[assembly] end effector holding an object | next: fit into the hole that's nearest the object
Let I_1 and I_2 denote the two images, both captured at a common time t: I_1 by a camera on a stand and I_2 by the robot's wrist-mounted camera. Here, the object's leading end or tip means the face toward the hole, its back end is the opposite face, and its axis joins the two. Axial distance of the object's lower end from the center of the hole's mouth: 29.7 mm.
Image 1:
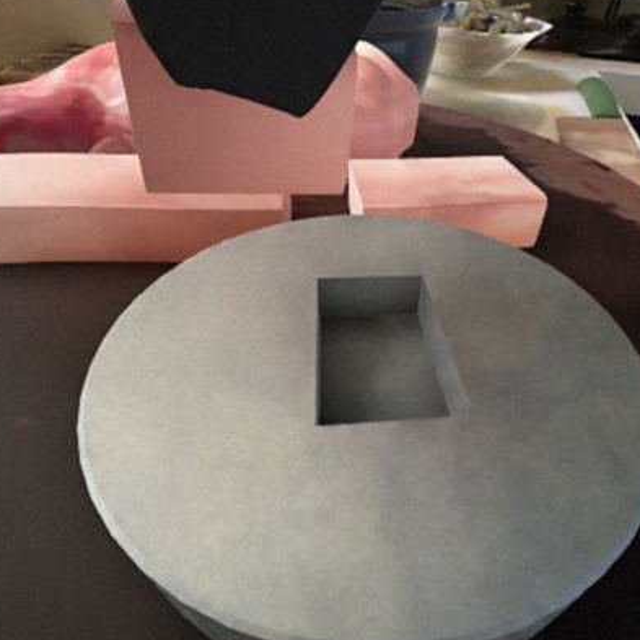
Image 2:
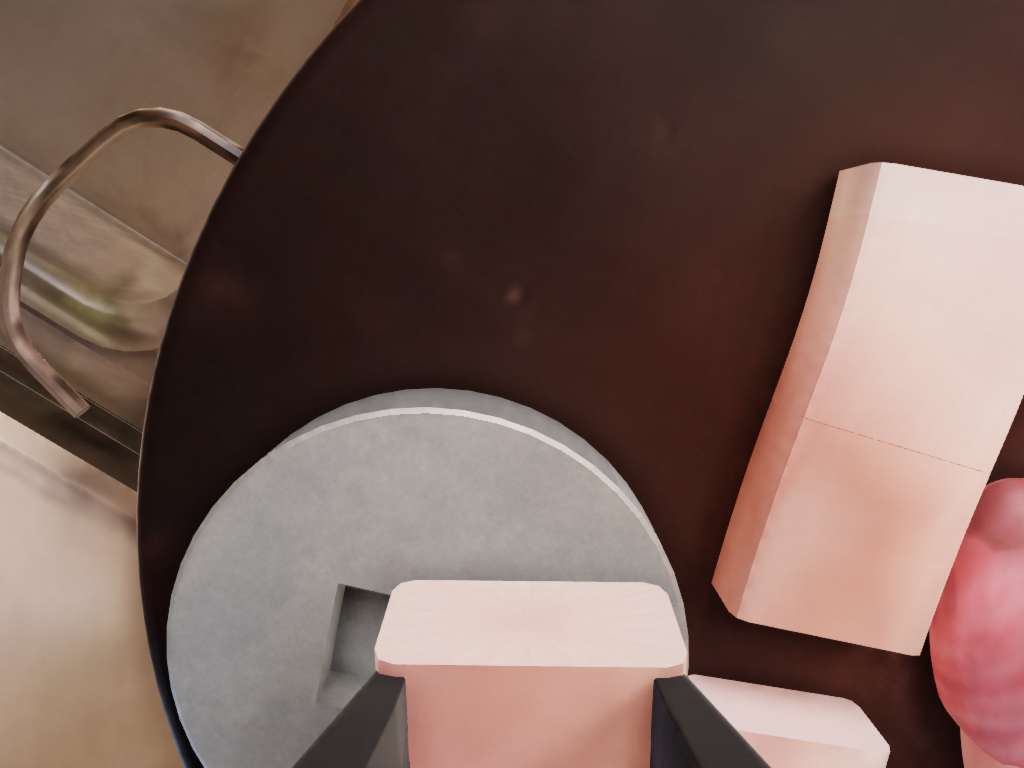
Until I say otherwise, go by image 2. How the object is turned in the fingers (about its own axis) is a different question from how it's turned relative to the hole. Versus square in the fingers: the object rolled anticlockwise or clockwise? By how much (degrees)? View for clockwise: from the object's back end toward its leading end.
Anticlockwise, 1°

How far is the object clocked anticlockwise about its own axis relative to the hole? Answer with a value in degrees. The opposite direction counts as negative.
13

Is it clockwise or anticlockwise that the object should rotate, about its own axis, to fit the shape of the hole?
Clockwise

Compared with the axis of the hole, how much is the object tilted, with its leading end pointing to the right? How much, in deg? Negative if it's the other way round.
0

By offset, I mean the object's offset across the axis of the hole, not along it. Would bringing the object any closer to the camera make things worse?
Yes

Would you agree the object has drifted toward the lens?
Yes

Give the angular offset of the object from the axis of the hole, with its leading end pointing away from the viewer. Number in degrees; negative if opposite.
-7

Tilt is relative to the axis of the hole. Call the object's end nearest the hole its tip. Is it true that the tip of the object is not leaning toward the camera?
No
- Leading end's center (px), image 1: (235, 148)
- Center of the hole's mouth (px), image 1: (381, 336)
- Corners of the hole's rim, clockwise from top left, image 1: (313, 278), (425, 275), (473, 414), (315, 426)
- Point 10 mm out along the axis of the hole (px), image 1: (383, 294)
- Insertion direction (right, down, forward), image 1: [-0.06, 0.73, 0.68]
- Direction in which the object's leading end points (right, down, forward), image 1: [-0.17, 0.74, 0.65]
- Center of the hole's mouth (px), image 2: (427, 664)
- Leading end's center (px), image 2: (530, 651)
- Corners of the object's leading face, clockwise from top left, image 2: (398, 579), (659, 577), (654, 719), (409, 720)
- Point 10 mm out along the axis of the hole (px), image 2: (421, 694)
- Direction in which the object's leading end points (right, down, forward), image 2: [0.01, -0.29, 0.96]
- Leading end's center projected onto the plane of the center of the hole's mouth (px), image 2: (526, 568)
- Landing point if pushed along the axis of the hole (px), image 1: (262, 294)
